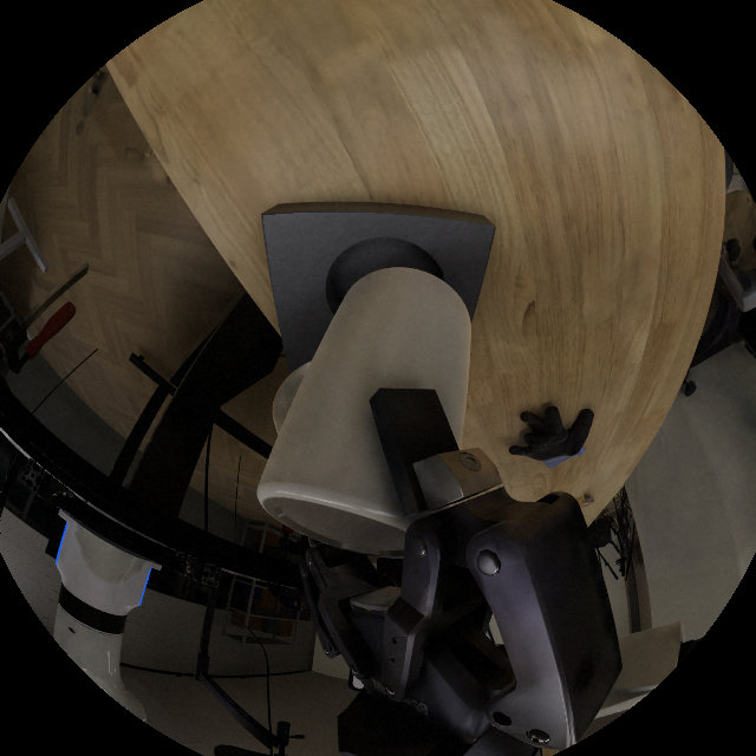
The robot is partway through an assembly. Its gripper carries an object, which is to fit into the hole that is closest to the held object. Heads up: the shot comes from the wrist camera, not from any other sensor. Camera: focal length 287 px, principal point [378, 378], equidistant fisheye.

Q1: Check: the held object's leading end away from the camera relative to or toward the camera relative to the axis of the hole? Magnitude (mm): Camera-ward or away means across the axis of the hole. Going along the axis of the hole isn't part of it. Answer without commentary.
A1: Away, 6 mm
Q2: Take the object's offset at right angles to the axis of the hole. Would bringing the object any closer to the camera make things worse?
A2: No
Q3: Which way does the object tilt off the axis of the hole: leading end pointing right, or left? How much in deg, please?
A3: Right, 9 deg
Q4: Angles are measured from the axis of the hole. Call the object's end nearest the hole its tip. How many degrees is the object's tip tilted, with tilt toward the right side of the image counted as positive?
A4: 9°
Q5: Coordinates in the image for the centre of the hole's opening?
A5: [385, 294]
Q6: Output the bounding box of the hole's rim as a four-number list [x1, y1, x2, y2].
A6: [325, 237, 446, 342]
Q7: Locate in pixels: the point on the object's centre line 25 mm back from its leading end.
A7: [397, 352]
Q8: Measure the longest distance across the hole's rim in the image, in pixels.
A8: 122 px
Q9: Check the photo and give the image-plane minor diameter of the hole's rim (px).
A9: 105 px
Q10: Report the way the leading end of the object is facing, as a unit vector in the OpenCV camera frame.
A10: [0.22, -0.68, 0.70]
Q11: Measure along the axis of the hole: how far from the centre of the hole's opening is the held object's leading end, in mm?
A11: 32 mm
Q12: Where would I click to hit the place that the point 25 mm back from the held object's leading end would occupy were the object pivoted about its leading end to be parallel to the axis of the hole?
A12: [404, 353]
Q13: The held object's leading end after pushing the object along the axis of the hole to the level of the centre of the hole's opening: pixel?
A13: [404, 302]
